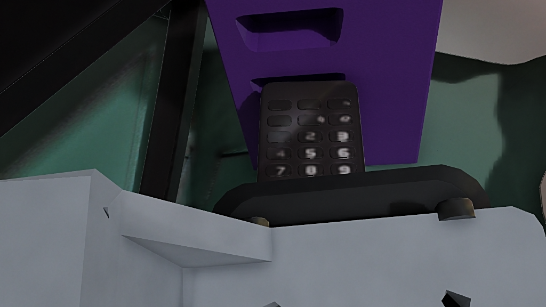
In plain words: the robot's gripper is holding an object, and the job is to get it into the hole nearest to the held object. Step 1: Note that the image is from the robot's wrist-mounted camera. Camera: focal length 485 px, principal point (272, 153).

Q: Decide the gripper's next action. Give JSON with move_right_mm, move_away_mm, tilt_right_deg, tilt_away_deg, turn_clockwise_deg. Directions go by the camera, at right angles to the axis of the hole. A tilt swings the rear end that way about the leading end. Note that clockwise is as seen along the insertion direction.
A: {"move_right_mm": -4.9, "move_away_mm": 2.2, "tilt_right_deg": -1, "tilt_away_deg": -4, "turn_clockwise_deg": -5}
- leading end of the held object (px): (308, 92)
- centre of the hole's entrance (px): (298, 90)
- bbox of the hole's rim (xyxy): [250, 72, 345, 107]
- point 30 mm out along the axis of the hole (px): (297, 137)
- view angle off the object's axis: 50°
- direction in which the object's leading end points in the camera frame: [0.02, -0.84, 0.55]
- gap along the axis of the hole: 3.4 mm
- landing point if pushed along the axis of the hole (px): (308, 87)
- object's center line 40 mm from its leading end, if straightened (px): (308, 158)
